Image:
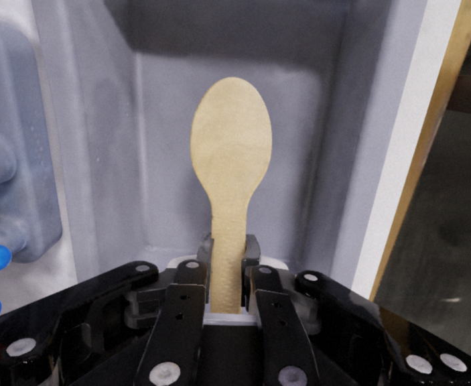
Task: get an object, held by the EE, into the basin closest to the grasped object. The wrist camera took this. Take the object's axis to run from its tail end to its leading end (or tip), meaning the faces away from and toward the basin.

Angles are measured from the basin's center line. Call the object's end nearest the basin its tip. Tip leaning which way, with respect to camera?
Away from the camera.
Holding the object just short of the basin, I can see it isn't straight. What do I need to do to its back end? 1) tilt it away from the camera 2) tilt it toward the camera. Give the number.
1
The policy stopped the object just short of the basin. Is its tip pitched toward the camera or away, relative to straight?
Its tip is pitched away from the camera.
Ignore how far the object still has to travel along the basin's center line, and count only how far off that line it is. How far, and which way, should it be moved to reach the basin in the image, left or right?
18.2 mm left
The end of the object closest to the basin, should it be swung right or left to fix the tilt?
It should be swung right.
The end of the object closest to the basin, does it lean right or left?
It leans left.
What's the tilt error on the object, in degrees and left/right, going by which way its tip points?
1.7° left
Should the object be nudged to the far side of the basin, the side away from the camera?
No
